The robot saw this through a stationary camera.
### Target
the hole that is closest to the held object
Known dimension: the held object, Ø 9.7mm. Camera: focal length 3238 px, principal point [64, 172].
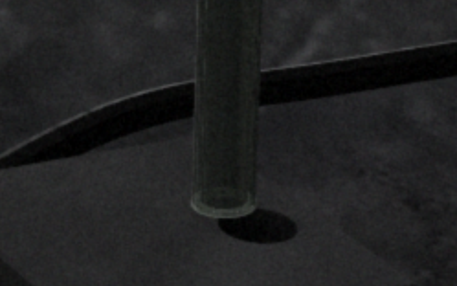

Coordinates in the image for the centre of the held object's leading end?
[223, 205]

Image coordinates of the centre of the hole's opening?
[257, 225]

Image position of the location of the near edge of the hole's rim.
[256, 242]

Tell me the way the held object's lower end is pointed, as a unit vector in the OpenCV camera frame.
[-0.01, 0.92, 0.39]

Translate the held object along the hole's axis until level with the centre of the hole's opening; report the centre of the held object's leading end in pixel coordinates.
[222, 218]

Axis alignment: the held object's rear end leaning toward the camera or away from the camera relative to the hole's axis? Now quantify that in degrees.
away, 1 degree

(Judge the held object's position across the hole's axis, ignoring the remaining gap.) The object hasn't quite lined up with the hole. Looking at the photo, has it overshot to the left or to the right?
It has overshot to the left.

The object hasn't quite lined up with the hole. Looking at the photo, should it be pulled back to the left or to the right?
It should be pulled back to the right.

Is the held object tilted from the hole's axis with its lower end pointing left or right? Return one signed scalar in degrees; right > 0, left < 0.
4

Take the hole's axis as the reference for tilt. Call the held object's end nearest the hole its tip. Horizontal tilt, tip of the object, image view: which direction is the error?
Right

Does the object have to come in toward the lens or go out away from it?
in

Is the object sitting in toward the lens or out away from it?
out

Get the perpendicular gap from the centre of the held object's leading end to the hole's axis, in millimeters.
6 mm
